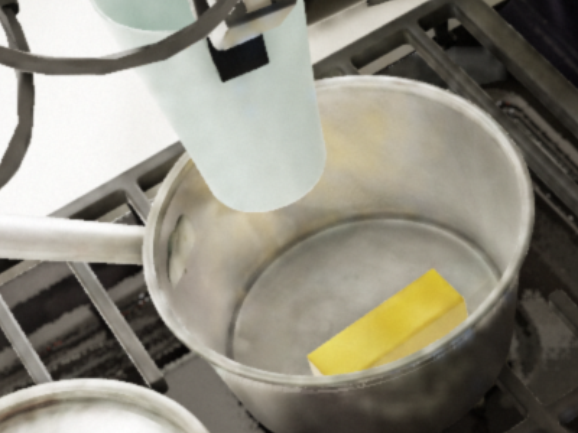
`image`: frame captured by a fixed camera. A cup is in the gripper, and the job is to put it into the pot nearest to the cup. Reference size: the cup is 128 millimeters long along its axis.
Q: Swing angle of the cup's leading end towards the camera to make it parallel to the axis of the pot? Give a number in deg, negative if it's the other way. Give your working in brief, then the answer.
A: If it were straight, the cup would be seen about 43° from end-on
It's seen about 46° from end-on
Its rear end leans 46 - 43 = 3° farther from the camera, so its leading end points closer to the camera
=> -3
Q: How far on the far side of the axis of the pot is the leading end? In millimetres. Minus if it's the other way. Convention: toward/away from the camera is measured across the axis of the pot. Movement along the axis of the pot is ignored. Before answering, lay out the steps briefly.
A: Leading end at (268, 169), pot at (335, 219)
Gap along the axis ≈ 34.5 mm
Pushed straight in, it lands at (283, 214)
Its miss has a component of 19.8 px farther from the camera
Scale that way ≈ 1.55 px/mm
Offset = 19.8 / 1.55 = 12.8 mm
=> 12.8
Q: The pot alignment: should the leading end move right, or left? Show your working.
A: Leading end at (268, 169), pot at (335, 219)
Gap along the axis ≈ 34.5 mm
Pushed straight in, it lands at (283, 214)
Its miss has a component of 48.2 px left
Scale that way ≈ 2.04 px/mm
Offset = 48.2 / 2.04 = 23.6 mm
=> Right
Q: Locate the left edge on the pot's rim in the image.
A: (155, 275)
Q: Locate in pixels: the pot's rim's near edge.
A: (383, 365)
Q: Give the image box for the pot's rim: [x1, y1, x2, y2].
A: [153, 82, 522, 375]
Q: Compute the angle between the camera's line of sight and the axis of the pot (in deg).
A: 40 degrees
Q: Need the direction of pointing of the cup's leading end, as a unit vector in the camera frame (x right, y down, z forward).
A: [0.19, 0.62, 0.76]
